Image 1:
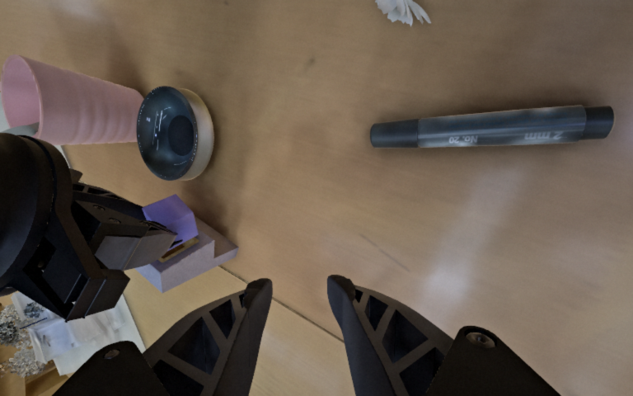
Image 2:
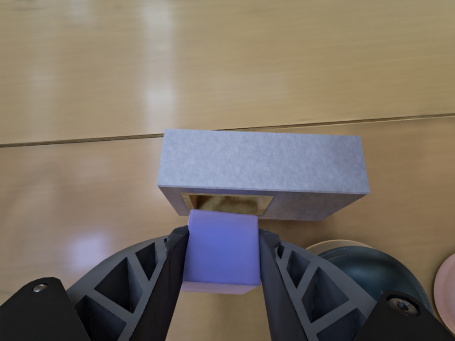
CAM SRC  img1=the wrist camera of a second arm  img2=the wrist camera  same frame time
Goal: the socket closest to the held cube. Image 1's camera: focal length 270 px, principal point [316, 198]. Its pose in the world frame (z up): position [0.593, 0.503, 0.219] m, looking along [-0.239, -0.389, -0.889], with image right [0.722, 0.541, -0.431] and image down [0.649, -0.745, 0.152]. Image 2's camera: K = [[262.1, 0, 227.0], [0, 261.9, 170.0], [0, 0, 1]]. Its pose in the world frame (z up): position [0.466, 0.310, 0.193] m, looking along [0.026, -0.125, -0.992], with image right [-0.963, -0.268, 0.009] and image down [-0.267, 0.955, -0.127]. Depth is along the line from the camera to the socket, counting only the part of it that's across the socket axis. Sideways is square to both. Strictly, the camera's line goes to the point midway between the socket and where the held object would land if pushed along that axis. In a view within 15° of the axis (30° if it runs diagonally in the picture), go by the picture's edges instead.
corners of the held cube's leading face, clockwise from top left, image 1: [150, 230], [182, 215], [199, 234], [167, 252]
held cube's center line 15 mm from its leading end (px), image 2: [218, 255]
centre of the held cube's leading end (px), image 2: [219, 223]
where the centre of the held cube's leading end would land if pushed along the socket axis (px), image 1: [175, 238]
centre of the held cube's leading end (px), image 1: [175, 232]
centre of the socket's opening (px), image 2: [226, 205]
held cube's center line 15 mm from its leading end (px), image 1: [171, 221]
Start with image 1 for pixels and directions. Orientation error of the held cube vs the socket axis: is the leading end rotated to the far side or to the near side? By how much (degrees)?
5° to the far side
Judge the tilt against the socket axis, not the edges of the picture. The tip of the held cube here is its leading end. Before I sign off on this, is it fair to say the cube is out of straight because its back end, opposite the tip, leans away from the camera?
No
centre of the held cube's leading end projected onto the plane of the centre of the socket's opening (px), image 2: [220, 207]
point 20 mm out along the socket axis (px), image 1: [166, 223]
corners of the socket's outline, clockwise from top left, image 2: [188, 194], [265, 197], [256, 213], [195, 211]
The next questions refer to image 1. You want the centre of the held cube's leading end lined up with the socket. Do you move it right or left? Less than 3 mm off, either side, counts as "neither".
left
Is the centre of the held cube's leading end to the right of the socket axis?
yes
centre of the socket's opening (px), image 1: [167, 240]
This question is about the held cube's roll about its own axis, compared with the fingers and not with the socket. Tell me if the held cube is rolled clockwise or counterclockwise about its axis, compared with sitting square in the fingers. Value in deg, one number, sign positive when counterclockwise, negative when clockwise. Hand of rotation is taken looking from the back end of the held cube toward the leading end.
-10
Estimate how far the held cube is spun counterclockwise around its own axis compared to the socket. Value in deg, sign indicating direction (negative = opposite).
-10
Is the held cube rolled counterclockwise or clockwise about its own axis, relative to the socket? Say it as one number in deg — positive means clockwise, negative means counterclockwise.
+10
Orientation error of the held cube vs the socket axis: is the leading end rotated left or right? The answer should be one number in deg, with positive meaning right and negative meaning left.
+9
